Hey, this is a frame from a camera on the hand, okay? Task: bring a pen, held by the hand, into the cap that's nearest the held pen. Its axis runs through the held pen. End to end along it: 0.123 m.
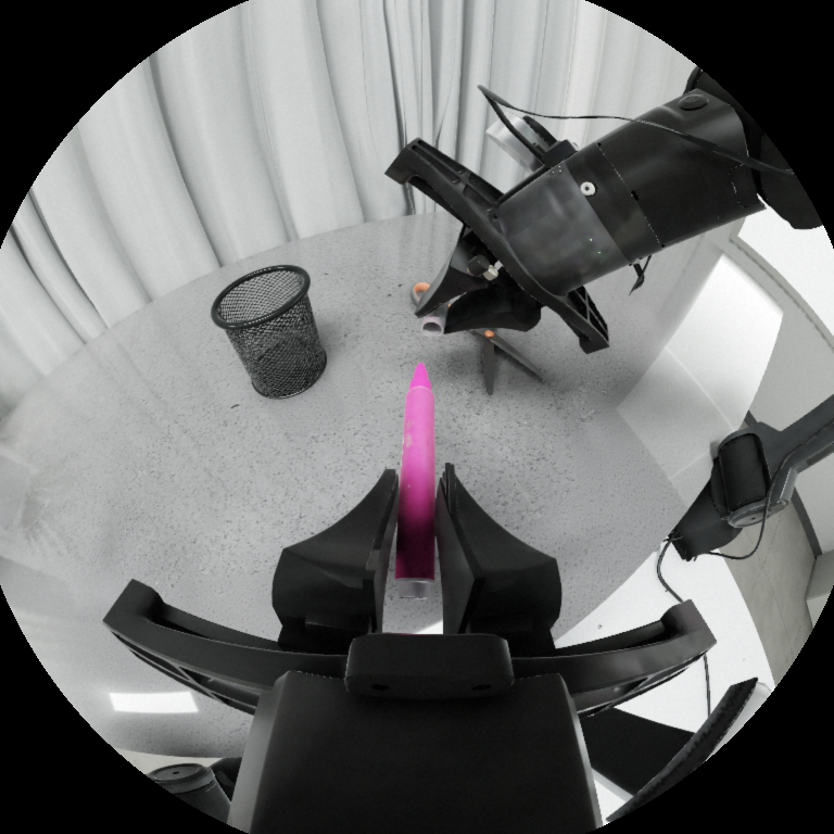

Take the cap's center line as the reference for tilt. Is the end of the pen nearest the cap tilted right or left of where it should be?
left
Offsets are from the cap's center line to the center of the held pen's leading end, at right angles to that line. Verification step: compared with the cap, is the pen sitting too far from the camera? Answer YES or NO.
NO
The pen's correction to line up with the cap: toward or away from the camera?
Away
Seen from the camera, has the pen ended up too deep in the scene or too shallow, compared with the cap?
Too shallow
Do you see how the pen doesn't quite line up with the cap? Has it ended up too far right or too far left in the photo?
It's ended up too far left.
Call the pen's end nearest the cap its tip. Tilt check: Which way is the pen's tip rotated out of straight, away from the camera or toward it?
The tip is rotated 8° away from the camera.
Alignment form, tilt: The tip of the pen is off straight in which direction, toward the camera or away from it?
The tip is off straight by 8° away from the camera.
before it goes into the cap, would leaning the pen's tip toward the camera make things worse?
no
